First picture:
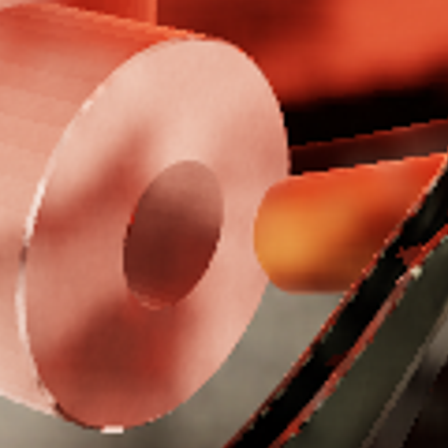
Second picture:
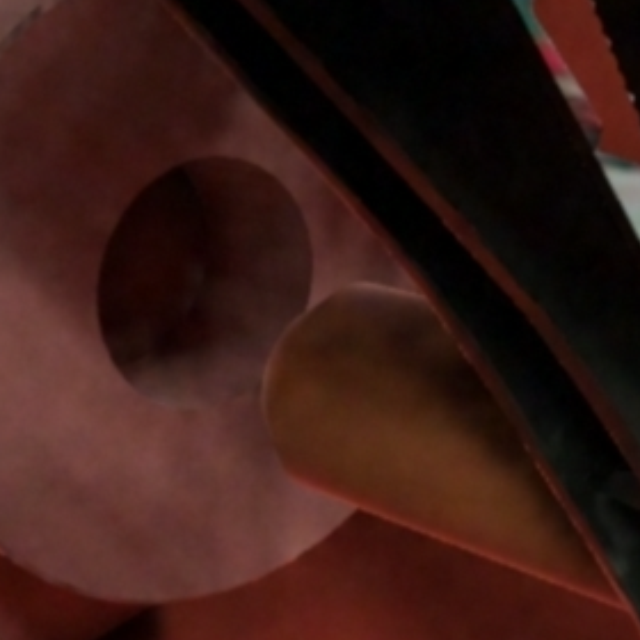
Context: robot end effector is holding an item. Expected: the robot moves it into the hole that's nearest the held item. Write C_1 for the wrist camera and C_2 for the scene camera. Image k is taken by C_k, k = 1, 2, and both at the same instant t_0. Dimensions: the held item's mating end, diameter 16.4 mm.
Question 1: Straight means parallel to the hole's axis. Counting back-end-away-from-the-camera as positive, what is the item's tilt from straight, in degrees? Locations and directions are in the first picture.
-10.9 degrees

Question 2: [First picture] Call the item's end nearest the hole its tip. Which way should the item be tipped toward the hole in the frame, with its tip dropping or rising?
rising

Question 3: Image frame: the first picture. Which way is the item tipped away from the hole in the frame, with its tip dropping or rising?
dropping

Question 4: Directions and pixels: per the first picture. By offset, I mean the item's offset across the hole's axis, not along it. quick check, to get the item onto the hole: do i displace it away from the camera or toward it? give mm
toward the camera, 3.3 mm

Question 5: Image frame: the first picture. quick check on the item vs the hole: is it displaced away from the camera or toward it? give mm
away from the camera, 3.3 mm

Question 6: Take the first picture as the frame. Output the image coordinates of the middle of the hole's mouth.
(176, 234)

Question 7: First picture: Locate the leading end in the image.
(272, 238)

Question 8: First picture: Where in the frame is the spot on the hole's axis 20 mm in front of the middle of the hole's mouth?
(296, 270)

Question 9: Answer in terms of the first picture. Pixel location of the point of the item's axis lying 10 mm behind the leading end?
(330, 232)

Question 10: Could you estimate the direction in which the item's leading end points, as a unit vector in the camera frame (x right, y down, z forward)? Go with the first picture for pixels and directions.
[-0.86, 0.13, 0.49]

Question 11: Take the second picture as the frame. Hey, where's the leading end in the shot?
(294, 371)

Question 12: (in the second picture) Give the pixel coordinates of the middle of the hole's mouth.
(207, 284)

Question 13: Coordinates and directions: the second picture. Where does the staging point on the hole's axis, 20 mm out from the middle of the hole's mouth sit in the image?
(363, 330)

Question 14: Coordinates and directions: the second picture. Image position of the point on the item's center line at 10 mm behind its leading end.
(408, 407)

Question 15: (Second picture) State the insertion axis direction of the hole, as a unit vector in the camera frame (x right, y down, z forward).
[-0.40, -0.23, 0.88]

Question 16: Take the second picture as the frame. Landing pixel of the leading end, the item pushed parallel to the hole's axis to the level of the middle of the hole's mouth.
(199, 339)

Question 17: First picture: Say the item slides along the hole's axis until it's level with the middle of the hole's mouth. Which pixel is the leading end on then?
(196, 216)
